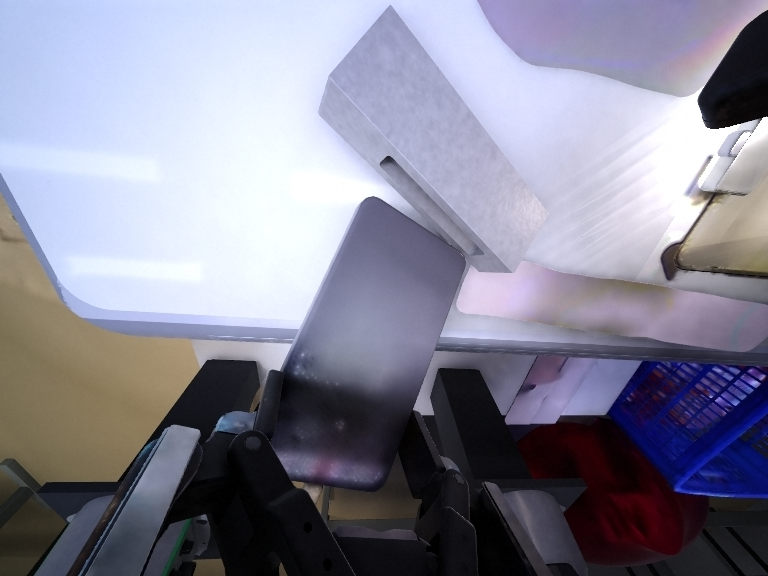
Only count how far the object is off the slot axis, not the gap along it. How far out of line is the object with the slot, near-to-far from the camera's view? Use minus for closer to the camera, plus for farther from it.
+15 mm

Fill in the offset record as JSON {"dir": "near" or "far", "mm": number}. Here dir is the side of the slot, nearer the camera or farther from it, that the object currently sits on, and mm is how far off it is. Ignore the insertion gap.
{"dir": "far", "mm": 15}

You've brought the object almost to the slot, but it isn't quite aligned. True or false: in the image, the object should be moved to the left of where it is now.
False

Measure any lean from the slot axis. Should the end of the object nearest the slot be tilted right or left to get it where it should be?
right
